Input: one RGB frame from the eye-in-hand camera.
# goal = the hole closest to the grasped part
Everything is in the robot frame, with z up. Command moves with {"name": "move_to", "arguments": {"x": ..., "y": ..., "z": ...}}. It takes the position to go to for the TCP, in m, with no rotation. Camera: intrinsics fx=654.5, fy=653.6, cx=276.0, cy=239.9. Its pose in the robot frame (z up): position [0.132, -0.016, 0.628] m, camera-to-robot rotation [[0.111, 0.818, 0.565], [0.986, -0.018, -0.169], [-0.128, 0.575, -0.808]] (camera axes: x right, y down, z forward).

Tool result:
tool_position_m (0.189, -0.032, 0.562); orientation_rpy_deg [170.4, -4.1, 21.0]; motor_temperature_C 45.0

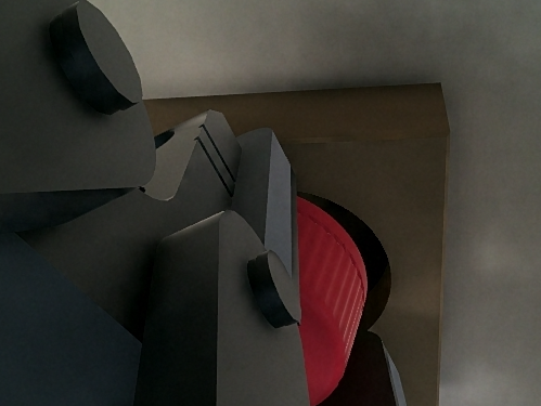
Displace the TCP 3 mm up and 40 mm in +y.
{"name": "move_to", "arguments": {"x": 0.189, "y": 0.008, "z": 0.565}}

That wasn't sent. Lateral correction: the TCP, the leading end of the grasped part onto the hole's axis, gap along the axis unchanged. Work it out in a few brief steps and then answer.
Now at (0.189, -0.032, 0.562)
Move by (0.005, 0.002, 0.000)
x: 0.189 + 0.005 = 0.194
y: -0.032 + 0.002 = -0.030
z: 0.562 + 0.000 = 0.562
Answer: {"name": "move_to", "arguments": {"x": 0.194, "y": -0.030, "z": 0.562}}
